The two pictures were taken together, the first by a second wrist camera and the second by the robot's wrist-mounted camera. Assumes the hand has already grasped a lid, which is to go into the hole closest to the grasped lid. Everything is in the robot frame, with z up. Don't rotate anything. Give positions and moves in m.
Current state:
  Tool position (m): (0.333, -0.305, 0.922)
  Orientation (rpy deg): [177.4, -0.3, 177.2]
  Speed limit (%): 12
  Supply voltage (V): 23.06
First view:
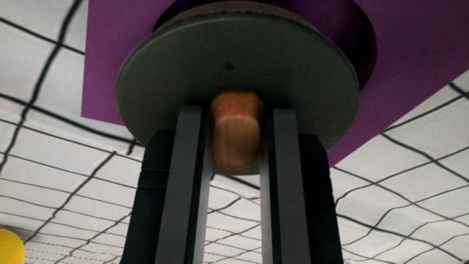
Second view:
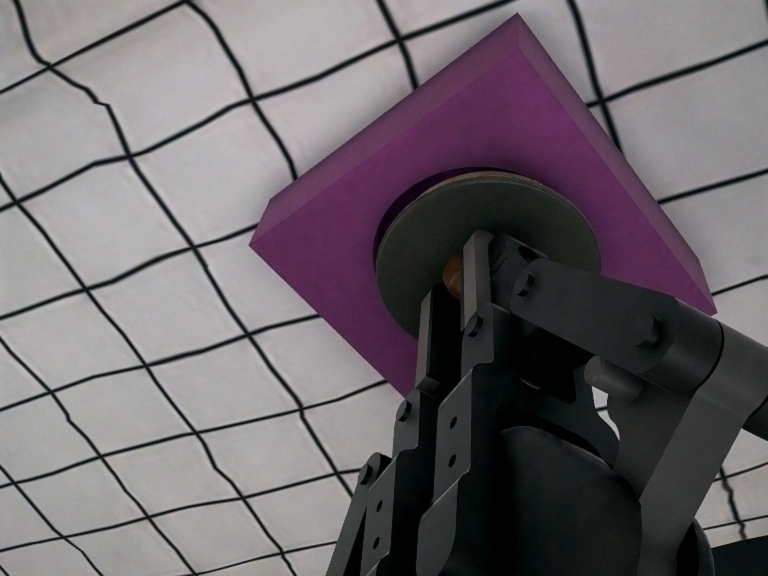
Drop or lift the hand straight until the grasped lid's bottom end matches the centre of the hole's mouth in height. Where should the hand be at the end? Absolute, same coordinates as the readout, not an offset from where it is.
(0.333, -0.305, 0.919)
